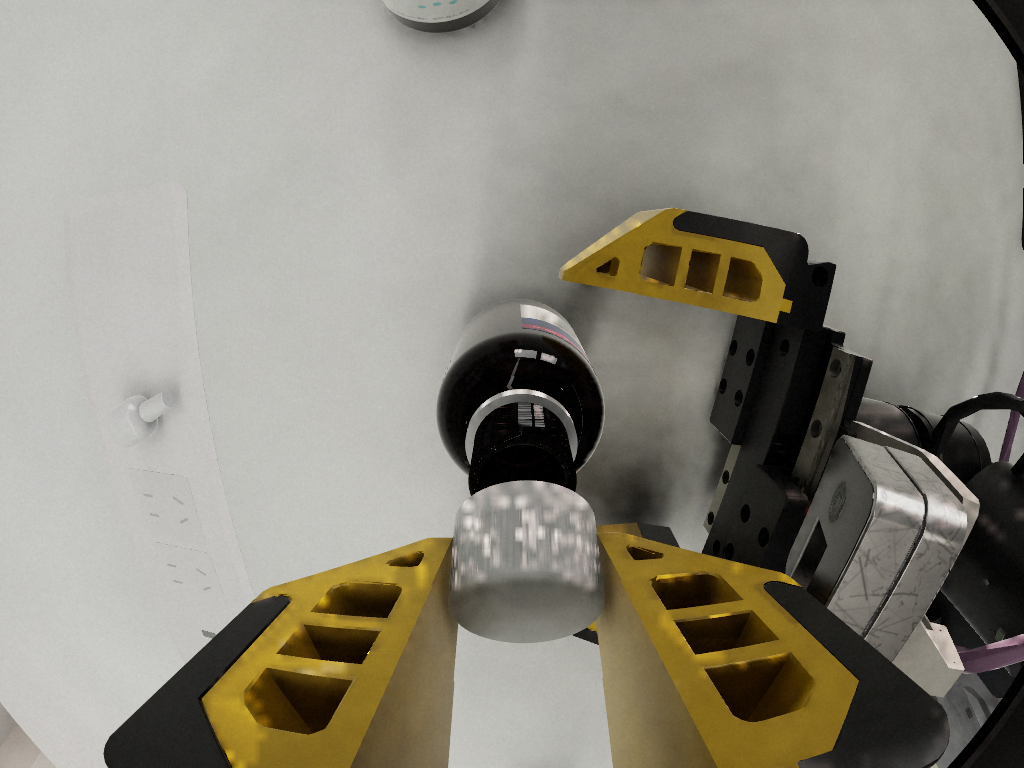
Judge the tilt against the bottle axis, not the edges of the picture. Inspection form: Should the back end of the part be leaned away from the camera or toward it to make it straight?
The back end should be leaned 18° toward the camera.
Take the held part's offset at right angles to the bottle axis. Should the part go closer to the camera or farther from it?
Closer
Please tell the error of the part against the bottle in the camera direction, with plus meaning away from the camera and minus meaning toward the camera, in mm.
+3 mm
